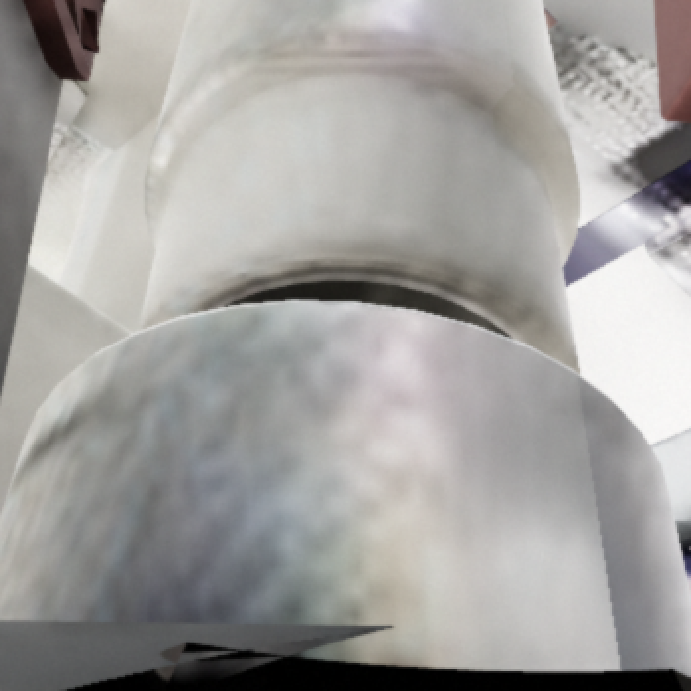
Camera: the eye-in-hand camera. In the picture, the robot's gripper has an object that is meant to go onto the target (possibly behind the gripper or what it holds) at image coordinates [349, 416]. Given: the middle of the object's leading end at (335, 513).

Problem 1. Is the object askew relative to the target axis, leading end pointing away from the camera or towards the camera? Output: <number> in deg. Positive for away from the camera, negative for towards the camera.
0
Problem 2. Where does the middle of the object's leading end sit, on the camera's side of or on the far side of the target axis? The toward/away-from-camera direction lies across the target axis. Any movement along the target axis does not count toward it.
camera's side
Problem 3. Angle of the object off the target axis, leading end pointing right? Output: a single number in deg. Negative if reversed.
1
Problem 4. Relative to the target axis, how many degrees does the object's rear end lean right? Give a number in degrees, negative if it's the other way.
-1
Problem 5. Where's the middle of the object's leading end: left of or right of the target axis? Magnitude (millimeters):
left, 1.1 mm
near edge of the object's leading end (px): (342, 296)
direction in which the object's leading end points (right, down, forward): [0.11, -0.67, 0.73]
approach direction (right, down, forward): [0.10, -0.67, 0.74]
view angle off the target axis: 53°
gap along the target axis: 17.9 mm
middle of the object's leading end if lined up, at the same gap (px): (344, 553)
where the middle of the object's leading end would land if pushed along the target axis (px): (341, 375)
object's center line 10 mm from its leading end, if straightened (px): (331, 607)
